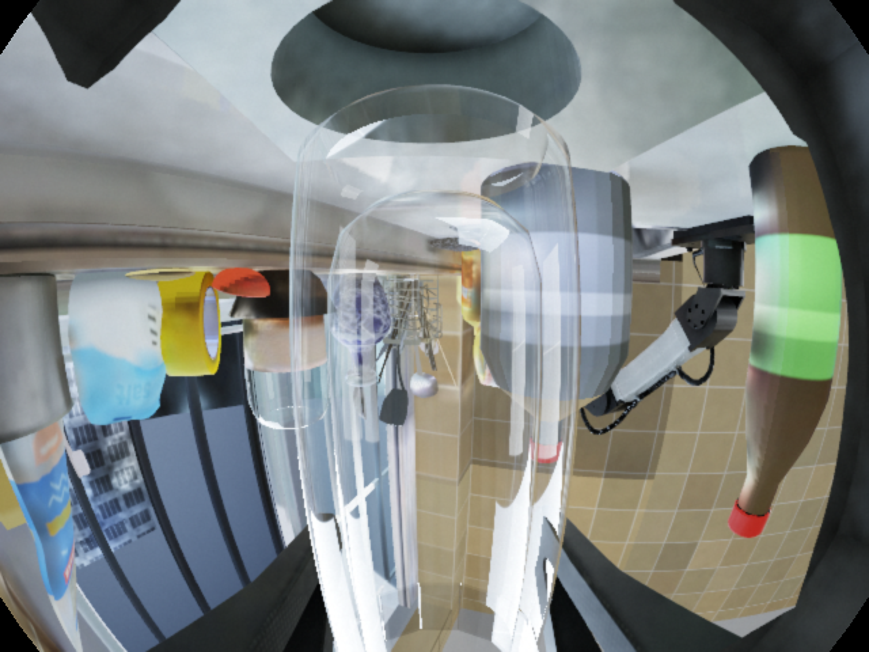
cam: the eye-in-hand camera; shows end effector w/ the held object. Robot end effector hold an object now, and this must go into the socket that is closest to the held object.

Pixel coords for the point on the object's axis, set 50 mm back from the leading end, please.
x=435, y=377
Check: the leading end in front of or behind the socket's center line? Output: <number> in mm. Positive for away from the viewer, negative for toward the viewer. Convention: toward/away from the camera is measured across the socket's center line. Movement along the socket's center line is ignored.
+10.8
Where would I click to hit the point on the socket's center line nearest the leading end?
x=425, y=132
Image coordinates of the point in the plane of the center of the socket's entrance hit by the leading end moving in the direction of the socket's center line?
x=433, y=111
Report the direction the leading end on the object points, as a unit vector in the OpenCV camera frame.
[-0.01, -1.00, -0.02]
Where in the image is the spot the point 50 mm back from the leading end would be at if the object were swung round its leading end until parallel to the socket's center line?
x=432, y=372
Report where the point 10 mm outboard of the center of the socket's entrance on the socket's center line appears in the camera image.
x=425, y=130
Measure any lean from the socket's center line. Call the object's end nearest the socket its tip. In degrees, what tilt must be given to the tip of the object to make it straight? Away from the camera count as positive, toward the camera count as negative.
-6°
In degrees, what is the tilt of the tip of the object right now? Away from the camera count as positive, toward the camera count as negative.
+6°
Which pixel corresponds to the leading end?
x=433, y=151
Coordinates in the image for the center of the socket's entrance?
x=425, y=88
